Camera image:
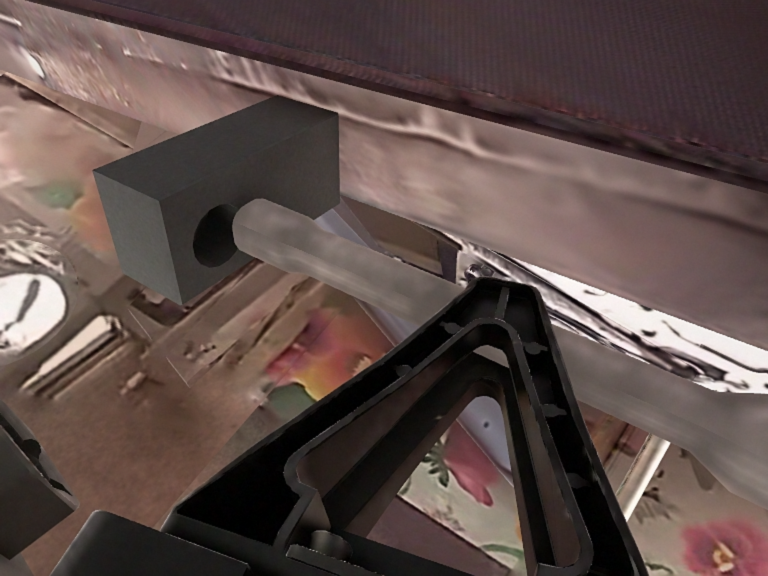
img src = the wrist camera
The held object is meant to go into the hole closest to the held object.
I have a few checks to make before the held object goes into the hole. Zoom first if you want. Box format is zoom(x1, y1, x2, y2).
zoom(120, 70, 420, 370)
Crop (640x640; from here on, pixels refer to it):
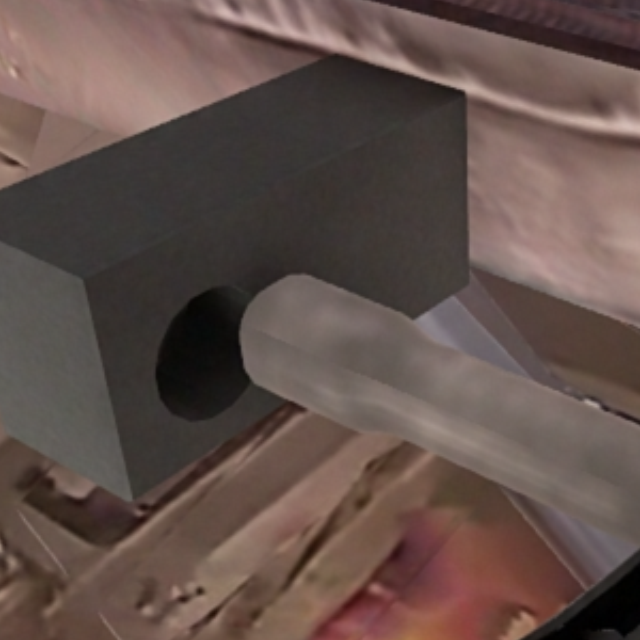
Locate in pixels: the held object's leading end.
(269, 324)
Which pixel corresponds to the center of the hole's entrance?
(212, 354)
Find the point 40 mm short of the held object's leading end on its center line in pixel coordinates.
(533, 440)
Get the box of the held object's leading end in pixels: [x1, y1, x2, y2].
[232, 276, 304, 372]
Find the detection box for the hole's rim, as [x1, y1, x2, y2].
[154, 286, 265, 420]
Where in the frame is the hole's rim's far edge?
(256, 373)
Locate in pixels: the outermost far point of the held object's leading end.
(298, 339)
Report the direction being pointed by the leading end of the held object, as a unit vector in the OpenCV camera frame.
[-0.82, -0.36, 0.43]
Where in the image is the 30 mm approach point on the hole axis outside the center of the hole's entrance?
(398, 442)
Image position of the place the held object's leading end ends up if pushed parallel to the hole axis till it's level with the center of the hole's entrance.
(243, 313)
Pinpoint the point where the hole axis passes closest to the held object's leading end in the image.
(237, 366)
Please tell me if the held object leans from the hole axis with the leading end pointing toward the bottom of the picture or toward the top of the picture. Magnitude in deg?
0°
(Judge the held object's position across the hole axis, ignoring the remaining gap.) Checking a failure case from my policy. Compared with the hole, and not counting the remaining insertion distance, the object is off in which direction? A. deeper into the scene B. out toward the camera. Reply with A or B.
A
